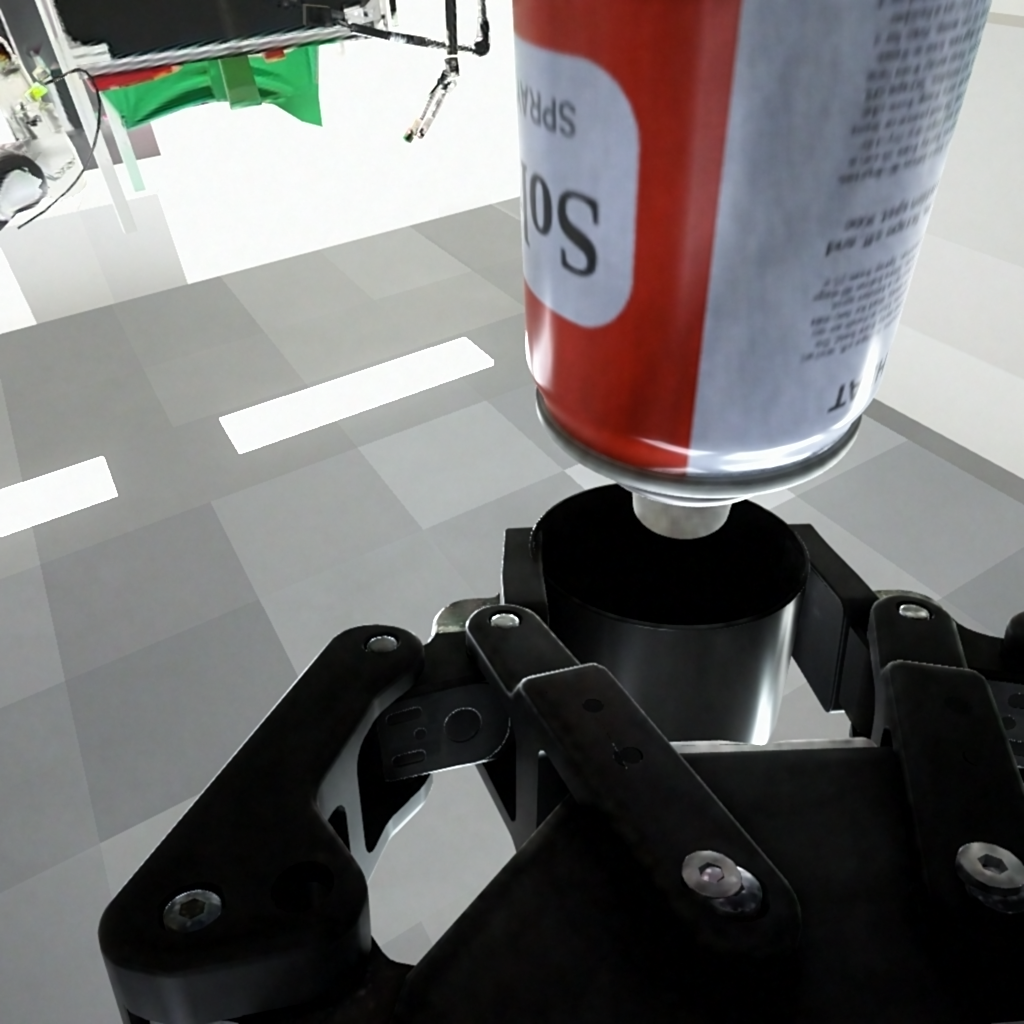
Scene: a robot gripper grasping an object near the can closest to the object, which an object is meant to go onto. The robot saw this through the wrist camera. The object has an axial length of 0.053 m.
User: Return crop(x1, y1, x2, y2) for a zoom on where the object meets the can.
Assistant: crop(500, 280, 960, 740)
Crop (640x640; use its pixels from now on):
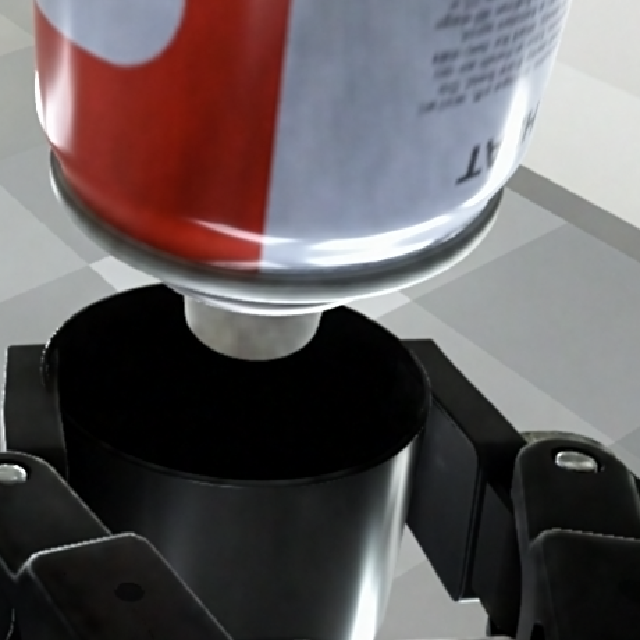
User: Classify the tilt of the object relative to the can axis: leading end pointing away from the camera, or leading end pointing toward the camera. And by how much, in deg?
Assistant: away, 11°
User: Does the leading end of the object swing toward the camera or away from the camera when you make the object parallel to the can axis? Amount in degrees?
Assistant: toward, 11°
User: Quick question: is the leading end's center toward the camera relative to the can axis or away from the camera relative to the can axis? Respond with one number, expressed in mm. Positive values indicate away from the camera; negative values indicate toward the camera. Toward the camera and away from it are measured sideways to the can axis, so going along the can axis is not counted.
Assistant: 3.9
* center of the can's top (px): (251, 319)
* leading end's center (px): (231, 366)
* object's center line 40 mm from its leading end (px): (211, 583)
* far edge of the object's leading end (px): (242, 279)
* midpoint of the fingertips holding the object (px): (208, 389)
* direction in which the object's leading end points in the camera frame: [-0.02, -0.87, -0.50]
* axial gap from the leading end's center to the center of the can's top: 12.0 mm
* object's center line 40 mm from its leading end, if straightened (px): (212, 547)
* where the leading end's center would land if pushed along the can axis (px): (238, 299)
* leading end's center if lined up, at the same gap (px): (243, 387)
